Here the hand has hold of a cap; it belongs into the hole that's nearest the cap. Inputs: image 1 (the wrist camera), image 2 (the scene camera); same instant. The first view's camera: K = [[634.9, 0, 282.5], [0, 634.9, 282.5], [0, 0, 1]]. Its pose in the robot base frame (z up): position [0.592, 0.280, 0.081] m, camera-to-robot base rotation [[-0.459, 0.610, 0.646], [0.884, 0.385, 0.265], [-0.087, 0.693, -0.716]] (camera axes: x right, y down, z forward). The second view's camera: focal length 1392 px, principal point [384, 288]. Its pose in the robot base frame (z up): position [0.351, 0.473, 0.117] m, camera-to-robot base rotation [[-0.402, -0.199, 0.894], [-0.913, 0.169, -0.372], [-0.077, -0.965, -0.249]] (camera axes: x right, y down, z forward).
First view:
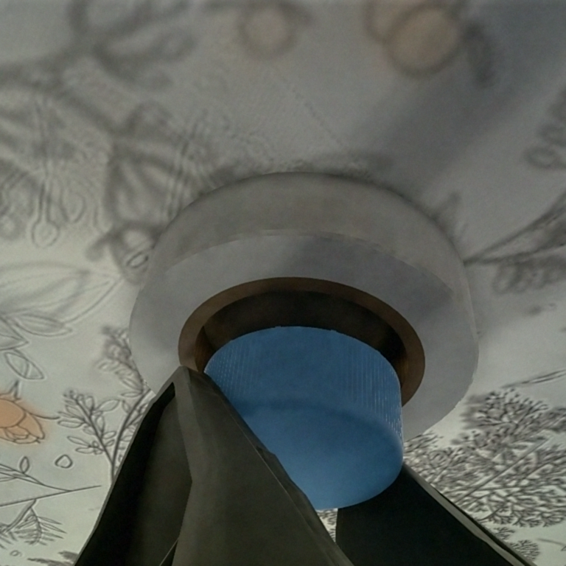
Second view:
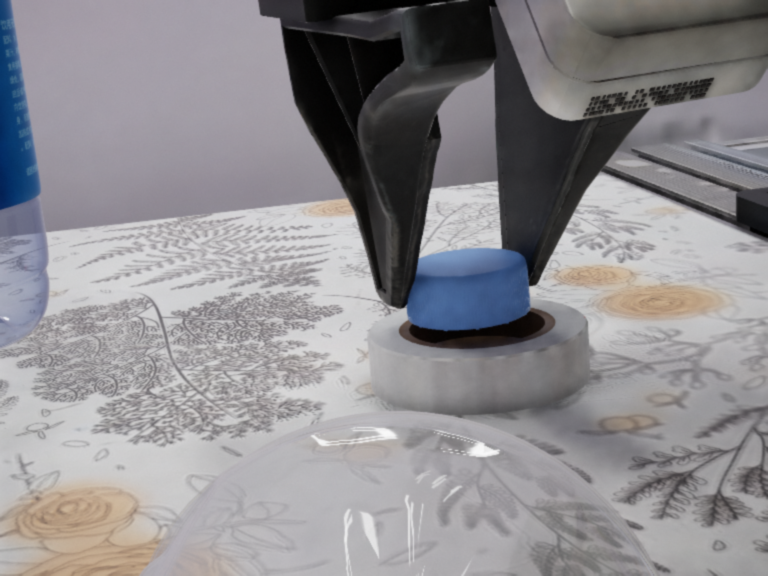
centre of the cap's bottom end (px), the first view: [300, 389]
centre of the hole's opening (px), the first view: [299, 366]
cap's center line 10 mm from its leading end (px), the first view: [297, 442]
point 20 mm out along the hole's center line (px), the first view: [290, 474]
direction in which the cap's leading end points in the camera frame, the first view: [0.07, -0.71, 0.70]
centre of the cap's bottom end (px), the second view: [469, 312]
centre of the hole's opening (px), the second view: [476, 325]
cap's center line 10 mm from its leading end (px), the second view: [465, 276]
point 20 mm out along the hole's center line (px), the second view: [472, 251]
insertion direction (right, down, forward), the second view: [0.08, 0.97, 0.25]
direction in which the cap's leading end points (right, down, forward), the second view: [0.10, 0.96, 0.25]
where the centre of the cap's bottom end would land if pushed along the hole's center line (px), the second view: [469, 324]
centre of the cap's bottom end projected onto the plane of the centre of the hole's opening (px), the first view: [301, 373]

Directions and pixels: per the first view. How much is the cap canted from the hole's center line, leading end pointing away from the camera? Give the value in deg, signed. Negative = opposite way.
-1

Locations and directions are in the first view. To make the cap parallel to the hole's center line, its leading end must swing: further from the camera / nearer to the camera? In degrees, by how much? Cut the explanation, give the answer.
1° further

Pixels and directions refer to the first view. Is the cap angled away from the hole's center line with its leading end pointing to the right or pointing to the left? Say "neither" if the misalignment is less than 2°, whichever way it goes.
neither

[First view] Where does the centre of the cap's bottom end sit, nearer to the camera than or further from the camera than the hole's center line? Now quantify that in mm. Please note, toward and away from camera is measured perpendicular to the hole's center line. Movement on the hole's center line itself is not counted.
2 mm further

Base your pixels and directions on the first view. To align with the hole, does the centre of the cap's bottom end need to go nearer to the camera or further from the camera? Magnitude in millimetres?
2 mm nearer
